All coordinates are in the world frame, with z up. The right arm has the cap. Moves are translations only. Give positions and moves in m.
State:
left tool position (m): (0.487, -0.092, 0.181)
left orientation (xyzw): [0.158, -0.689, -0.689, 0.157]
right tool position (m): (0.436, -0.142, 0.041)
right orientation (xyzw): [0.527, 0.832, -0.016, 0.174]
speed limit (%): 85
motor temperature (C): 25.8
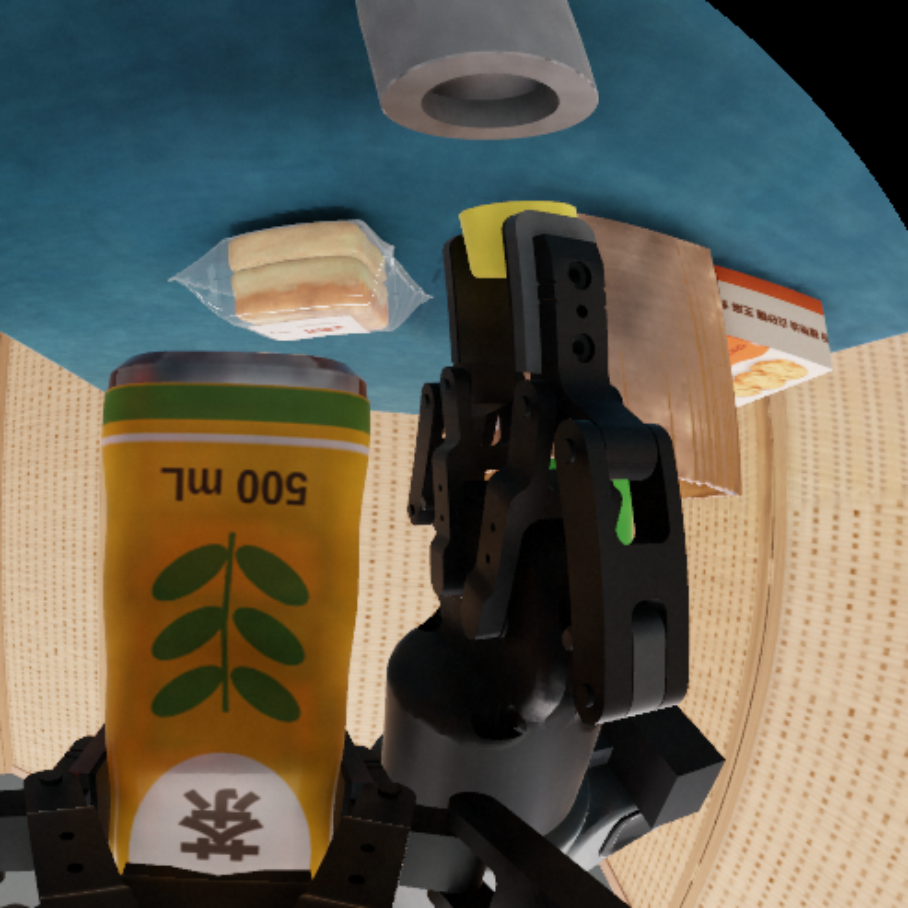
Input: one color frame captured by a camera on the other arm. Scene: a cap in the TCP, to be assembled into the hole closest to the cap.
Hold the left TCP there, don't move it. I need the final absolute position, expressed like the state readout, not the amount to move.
(0.487, -0.092, 0.181)
